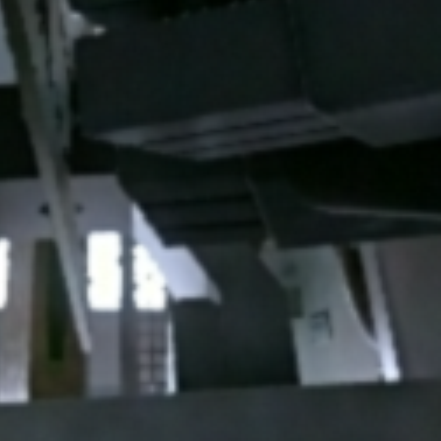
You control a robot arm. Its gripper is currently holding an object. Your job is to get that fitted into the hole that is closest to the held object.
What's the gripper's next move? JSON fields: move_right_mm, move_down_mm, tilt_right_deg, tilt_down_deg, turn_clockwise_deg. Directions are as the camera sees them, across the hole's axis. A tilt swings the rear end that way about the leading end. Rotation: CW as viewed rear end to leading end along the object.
{"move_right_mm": -0.4, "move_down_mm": -2.8, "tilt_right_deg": 16, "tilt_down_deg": 7, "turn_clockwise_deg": 0}
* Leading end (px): [87, 279]
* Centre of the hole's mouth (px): [57, 293]
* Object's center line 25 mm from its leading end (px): [80, 238]
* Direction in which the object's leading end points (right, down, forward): [0.01, 0.53, 0.85]
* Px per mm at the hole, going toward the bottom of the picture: 4.1
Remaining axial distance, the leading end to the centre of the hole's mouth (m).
Unclear from nearly end-on: about 0.0180 to 0.0420 m. A side view would settle it.
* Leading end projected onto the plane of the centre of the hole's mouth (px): [58, 304]
